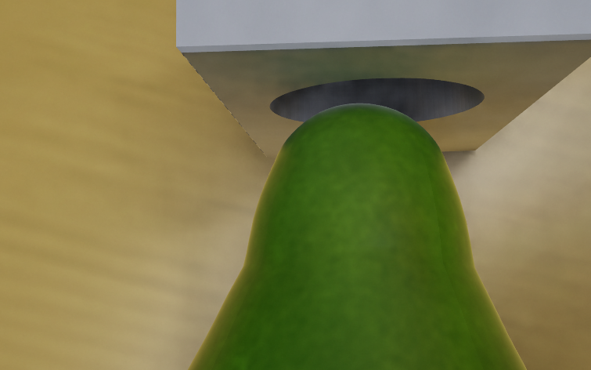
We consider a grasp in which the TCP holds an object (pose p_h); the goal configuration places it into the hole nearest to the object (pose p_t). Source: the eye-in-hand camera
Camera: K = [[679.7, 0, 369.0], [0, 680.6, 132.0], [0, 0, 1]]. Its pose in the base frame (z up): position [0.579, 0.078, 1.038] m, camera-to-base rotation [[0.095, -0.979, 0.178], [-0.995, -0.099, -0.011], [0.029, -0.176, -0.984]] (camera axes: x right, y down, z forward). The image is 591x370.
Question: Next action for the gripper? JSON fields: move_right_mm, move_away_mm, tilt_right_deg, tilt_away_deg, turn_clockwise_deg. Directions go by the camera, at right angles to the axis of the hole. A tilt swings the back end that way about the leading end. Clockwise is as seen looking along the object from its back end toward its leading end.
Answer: {"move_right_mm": 2.9, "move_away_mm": 7.1, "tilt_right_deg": 3, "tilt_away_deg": 5, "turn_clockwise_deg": 0}

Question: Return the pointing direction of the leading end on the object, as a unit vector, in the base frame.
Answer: [0.99, 0.08, -0.09]

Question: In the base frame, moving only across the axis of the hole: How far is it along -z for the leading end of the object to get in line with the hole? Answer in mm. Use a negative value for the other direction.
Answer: 7

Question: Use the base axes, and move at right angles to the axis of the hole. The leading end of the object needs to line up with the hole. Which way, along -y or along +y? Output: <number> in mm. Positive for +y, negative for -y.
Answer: -3

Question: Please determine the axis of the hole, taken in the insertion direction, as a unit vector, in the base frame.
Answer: [0.99, 0.14, 0.00]

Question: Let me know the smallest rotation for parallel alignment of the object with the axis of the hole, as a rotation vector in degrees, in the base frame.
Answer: [1, -5, 3]
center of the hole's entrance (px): (377, 105)
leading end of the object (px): (360, 110)
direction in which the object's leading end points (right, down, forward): [0.01, -0.97, 0.26]
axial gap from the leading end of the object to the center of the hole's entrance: 2 mm
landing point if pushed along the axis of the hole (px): (360, 97)
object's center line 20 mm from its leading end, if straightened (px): (365, 225)
